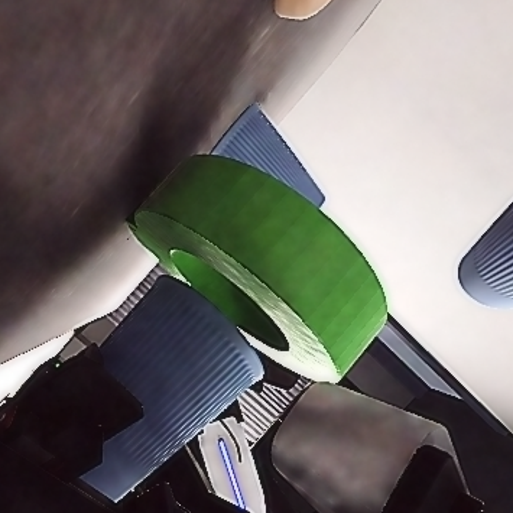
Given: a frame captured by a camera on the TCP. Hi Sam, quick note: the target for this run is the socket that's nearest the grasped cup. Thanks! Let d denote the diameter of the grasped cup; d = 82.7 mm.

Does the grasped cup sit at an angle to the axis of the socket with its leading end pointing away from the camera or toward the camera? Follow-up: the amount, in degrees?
Away, 8.7 degrees
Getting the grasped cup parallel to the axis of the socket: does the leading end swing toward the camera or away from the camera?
Toward
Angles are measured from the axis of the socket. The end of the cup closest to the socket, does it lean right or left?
It leans right.
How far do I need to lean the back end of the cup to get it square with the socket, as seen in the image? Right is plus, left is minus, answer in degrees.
3.8°
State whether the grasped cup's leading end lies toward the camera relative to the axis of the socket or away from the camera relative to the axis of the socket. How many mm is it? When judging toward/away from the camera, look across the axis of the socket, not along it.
Unclear from this view: somewhere between 11.0 mm toward and 6.0 mm away. A closer look or another angle would help.
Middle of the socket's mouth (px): [226, 302]
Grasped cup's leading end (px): [207, 327]
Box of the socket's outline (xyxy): [170, 249, 289, 351]
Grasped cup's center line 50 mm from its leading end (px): [146, 390]
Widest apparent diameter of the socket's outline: 154 px
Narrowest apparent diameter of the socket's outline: 32 px
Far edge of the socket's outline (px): [218, 312]
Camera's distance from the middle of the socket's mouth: 19.4 cm
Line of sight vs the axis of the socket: 78.5 degrees
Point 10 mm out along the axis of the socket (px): [215, 315]
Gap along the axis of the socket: 18.8 mm
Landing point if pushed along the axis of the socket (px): [228, 303]
